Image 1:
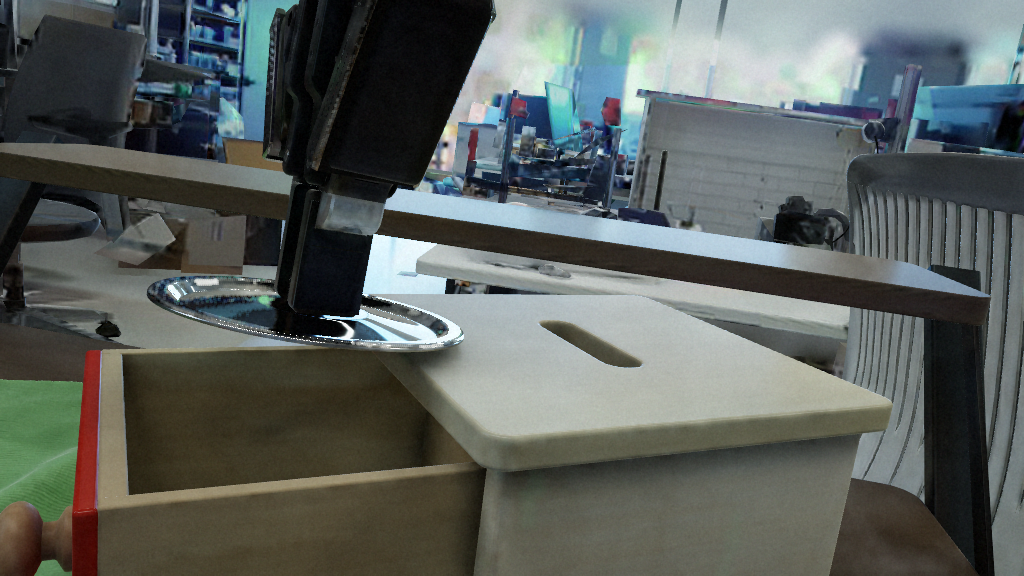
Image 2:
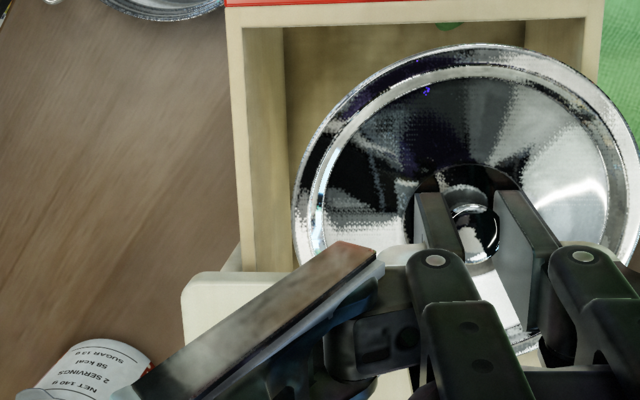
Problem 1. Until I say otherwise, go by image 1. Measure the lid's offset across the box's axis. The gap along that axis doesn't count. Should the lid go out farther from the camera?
No
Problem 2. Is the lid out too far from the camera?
Yes
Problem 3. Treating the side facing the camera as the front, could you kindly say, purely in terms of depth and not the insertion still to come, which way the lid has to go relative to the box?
Toward the front
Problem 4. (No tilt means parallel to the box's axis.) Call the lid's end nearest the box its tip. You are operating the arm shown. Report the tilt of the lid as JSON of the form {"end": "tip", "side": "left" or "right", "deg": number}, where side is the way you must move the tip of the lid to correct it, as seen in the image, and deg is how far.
{"end": "tip", "side": "right", "deg": 4}
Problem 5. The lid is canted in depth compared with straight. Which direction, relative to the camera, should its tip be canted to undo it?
Away from the camera
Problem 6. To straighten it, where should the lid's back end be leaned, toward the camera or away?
It should be leaned toward the camera.
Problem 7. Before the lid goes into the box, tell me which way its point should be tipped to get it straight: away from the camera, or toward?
Away
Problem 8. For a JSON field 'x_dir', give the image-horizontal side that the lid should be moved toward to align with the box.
right
